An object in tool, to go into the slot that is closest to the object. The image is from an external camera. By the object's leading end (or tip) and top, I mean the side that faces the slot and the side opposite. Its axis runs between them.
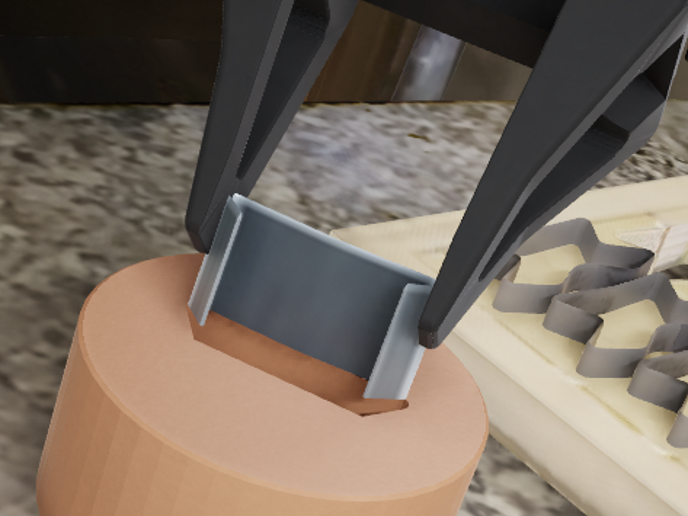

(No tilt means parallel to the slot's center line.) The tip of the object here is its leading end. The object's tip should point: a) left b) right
b
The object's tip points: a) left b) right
a
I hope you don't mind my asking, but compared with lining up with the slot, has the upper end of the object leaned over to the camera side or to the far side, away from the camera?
Far side
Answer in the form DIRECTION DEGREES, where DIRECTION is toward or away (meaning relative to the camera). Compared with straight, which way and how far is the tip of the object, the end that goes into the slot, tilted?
toward 12
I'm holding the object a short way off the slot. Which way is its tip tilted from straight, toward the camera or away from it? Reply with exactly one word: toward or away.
toward
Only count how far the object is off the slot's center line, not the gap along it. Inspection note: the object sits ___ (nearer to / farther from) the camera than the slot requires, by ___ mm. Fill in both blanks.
Nearer to, 1.7 mm
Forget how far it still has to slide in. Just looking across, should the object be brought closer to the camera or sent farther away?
farther away
